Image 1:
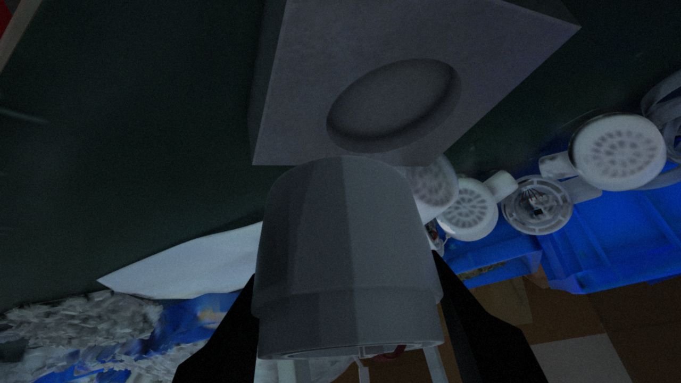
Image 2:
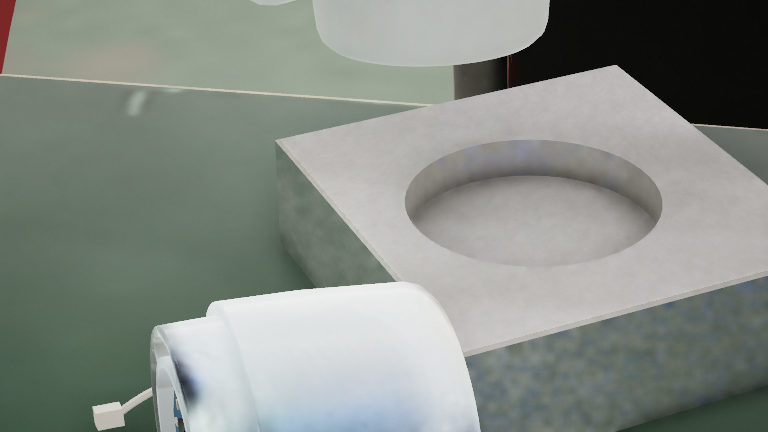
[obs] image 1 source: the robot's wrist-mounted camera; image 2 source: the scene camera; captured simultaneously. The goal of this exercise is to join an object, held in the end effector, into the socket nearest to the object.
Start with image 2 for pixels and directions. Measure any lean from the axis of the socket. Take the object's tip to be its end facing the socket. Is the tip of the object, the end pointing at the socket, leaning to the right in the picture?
Yes
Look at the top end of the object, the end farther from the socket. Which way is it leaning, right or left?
Left
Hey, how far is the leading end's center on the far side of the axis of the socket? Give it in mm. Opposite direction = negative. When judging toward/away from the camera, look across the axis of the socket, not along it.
20.5
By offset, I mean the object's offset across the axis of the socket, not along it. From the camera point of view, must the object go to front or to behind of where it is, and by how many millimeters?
To front, 20.5 mm
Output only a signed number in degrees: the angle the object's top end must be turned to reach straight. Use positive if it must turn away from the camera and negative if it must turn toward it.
-10
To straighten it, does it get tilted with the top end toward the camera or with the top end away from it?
Top toward
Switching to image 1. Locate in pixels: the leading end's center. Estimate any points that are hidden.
[338, 193]
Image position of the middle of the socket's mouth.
[393, 114]
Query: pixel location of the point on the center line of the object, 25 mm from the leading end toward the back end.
[343, 254]
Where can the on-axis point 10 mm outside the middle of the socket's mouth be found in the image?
[399, 133]
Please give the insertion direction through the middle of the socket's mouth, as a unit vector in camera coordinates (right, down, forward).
[-0.21, -0.89, 0.41]
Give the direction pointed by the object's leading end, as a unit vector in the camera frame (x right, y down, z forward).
[-0.07, -0.85, 0.51]
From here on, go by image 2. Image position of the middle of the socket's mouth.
[533, 199]
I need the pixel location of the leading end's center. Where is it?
[432, 39]
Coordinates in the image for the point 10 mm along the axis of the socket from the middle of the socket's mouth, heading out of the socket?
[533, 162]
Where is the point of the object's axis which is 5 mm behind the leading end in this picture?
[432, 19]
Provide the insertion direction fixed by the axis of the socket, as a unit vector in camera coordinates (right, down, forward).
[0.02, 0.87, 0.50]
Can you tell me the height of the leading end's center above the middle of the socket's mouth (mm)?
31.8
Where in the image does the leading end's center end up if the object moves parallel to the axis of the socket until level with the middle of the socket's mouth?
[433, 157]
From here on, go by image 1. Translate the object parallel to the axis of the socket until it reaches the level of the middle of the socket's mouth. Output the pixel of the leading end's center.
[323, 128]
